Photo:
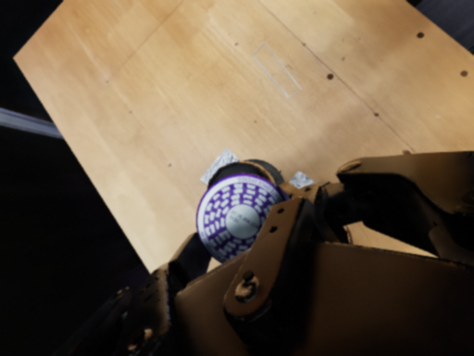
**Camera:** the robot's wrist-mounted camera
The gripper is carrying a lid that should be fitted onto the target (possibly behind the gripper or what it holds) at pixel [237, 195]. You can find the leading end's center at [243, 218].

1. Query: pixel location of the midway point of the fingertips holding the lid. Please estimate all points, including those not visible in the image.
[244, 218]
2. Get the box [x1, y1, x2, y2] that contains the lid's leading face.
[198, 172, 290, 264]
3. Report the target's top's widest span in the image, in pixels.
67 px
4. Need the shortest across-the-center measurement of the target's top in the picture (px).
65 px
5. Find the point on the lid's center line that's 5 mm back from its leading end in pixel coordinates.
[242, 220]
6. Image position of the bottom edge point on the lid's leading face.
[243, 264]
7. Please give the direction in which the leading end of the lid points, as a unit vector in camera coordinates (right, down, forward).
[0.09, -0.02, 1.00]
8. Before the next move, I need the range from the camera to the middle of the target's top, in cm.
16.1 cm
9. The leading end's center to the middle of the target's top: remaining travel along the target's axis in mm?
Unclear when looking along the axis: roughly 24 to 41 mm. A side view would help.
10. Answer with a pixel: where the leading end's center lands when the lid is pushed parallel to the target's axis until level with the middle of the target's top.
[247, 213]
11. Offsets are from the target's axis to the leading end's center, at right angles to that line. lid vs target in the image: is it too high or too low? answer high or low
low
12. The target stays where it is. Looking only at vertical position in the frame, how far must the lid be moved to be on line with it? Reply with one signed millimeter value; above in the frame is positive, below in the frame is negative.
+15.9 mm
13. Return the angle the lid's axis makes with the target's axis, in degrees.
7°
